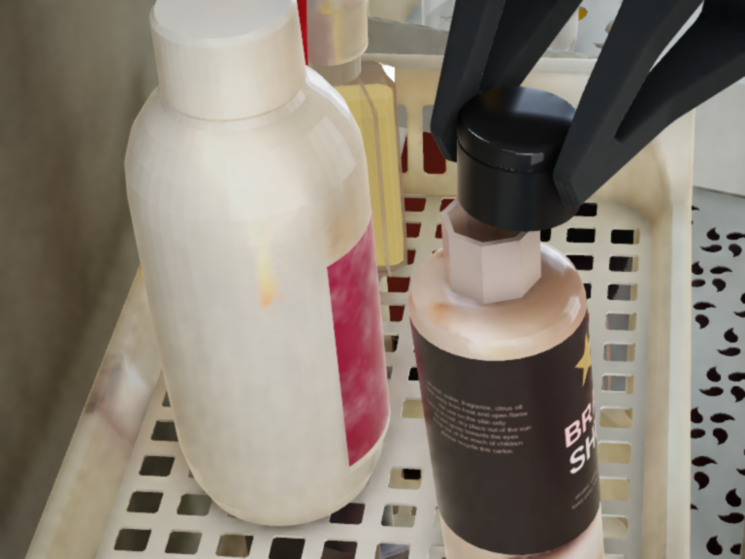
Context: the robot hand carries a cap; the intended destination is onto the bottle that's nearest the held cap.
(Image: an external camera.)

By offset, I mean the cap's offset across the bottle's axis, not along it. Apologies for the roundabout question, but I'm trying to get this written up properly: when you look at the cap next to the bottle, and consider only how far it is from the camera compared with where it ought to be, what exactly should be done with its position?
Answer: Move it farther from the camera
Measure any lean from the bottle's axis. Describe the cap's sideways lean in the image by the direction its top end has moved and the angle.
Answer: Right, 6°
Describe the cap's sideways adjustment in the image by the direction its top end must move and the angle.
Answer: Left, 6°
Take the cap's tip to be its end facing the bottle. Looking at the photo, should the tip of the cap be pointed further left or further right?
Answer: It should be pointed further right.
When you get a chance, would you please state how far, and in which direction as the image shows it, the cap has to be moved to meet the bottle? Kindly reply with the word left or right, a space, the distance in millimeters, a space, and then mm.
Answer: left 6 mm
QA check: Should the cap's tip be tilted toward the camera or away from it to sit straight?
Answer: The tip should be tilted 2° away from the camera.
